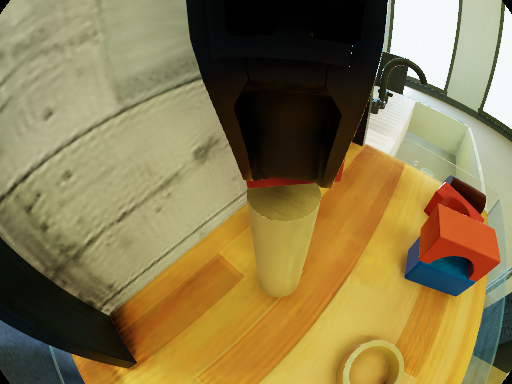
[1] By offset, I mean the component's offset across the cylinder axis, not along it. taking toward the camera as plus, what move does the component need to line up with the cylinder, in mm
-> +3.2 mm
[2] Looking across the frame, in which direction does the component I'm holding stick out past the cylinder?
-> To the right.
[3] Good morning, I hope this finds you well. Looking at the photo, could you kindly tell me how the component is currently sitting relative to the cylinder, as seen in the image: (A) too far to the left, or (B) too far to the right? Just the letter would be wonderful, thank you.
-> B
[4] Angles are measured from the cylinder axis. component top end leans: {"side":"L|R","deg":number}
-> {"side":"L","deg":2}
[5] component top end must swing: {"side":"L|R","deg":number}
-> {"side":"R","deg":2}
